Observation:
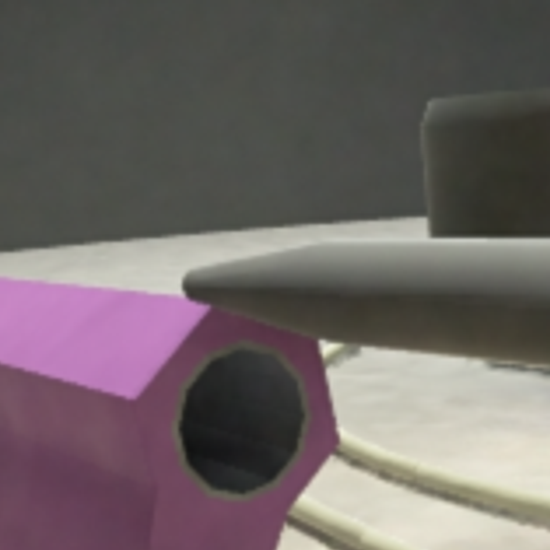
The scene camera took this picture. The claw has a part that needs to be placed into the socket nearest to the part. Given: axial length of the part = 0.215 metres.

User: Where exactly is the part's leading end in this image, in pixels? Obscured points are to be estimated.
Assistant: [197, 284]

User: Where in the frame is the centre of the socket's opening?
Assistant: [243, 422]

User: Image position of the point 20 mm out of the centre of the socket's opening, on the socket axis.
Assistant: [426, 472]

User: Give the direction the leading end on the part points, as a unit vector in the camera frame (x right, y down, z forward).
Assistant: [-0.42, -0.14, 0.90]

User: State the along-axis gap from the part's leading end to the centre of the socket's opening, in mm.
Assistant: 0.9 mm

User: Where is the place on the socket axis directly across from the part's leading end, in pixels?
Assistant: [250, 423]

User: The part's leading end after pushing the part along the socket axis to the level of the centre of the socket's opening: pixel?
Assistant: [190, 284]

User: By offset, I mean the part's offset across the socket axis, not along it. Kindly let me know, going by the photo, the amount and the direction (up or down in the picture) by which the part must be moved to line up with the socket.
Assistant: Down, 8.6 mm

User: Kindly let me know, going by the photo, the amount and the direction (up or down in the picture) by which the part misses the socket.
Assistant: Up, 8.6 mm

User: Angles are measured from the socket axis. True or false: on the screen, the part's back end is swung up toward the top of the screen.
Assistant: True

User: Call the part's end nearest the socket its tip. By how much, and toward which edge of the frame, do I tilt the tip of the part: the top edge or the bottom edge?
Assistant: 2° toward the top edge

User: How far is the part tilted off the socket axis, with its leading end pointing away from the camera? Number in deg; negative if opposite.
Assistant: -1

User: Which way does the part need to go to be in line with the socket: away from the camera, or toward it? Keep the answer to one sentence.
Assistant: It needs to go away from the camera.

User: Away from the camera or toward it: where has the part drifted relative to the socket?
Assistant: Toward it
